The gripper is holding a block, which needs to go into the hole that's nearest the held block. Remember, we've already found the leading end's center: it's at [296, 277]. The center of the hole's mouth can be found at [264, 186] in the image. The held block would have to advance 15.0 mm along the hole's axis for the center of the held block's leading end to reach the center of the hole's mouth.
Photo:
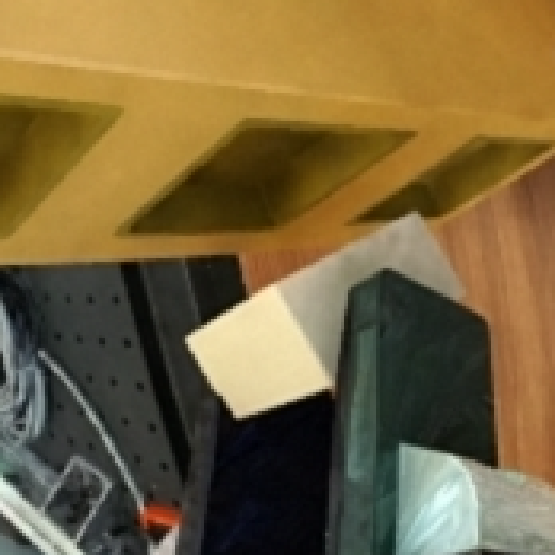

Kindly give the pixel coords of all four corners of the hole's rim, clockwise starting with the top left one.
[120, 233], [247, 125], [407, 136], [276, 227]
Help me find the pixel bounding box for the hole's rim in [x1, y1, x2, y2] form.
[120, 125, 407, 233]
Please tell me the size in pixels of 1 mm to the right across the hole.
6.5
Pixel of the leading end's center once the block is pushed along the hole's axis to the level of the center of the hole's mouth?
[264, 187]
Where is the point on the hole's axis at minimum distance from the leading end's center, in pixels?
[296, 276]
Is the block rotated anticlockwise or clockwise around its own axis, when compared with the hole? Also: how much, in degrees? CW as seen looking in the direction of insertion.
anticlockwise, 11°
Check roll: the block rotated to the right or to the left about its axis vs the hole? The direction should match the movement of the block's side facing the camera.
left
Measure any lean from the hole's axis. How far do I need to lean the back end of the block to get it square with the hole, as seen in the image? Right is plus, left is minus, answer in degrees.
-9°
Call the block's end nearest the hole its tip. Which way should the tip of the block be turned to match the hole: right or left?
Right
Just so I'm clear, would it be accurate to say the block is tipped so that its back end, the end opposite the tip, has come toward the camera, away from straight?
No
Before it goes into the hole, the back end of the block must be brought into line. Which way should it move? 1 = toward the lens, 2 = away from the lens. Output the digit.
1
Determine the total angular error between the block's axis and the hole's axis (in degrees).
13°
